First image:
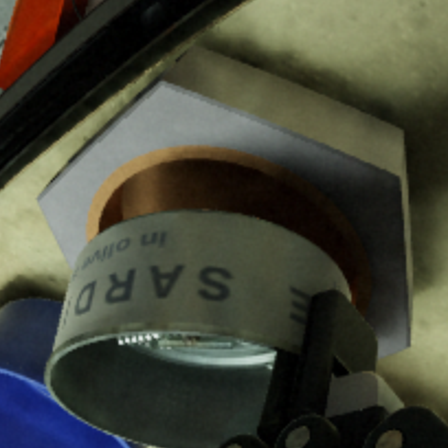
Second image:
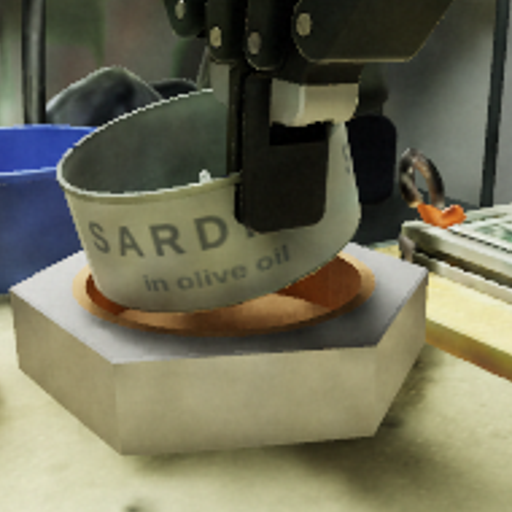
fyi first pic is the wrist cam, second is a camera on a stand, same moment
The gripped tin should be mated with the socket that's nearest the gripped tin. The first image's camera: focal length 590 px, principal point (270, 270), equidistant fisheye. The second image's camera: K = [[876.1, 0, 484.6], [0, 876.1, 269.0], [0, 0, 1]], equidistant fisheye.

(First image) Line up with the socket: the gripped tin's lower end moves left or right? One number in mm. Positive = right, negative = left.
+0.7
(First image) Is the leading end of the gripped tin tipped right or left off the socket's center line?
left
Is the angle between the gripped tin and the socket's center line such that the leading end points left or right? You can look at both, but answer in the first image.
left
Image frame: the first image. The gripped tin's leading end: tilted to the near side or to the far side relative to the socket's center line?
near side
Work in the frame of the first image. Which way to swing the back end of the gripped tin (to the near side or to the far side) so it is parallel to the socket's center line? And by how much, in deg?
near side, 8°
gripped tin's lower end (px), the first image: (210, 297)
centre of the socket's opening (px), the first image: (222, 274)
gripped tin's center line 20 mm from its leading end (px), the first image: (204, 358)
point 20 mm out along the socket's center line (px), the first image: (203, 321)
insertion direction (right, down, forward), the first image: [0.21, -0.66, 0.72]
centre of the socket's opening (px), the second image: (223, 276)
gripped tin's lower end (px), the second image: (226, 241)
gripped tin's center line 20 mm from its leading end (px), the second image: (210, 179)
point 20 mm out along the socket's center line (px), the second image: (223, 211)
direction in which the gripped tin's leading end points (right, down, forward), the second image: [0.09, 0.86, 0.49]
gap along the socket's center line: 11.0 mm
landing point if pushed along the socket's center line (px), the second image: (226, 276)
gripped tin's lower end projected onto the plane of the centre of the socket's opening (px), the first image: (220, 272)
